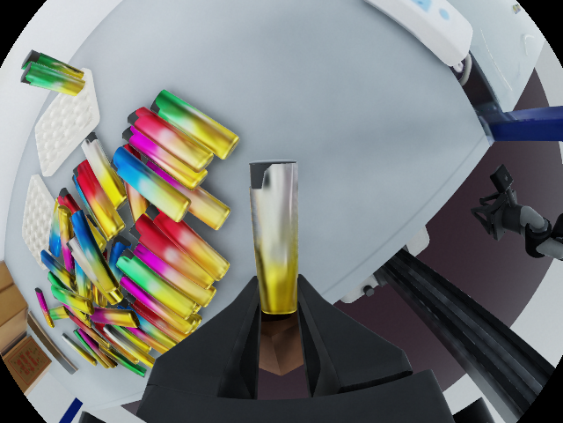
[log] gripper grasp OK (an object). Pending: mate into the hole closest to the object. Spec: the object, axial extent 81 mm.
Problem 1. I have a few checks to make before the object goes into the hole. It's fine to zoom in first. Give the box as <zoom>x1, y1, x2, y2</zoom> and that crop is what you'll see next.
<zoom>190, 180, 380, 370</zoom>
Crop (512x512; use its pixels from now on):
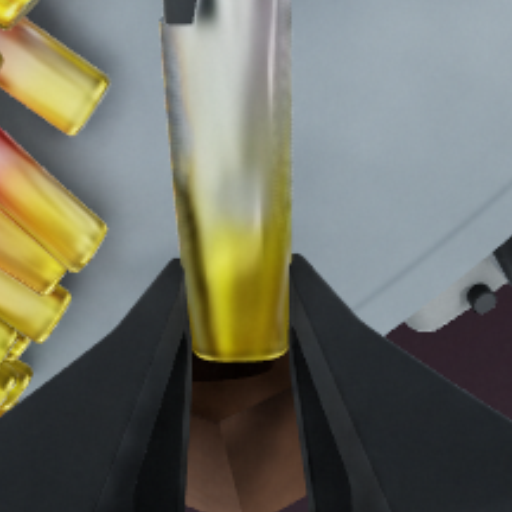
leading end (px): (240, 347)
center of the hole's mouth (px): (221, 362)
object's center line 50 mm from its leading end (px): (230, 132)
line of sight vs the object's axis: 46°
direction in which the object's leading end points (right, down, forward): [0.03, 0.95, 0.32]
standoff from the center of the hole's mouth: 3.3 mm
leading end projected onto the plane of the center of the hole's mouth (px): (243, 359)
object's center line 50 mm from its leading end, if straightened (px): (201, 123)
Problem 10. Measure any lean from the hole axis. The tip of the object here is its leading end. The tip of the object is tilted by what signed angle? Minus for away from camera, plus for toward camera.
-8°
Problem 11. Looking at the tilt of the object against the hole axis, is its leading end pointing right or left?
left
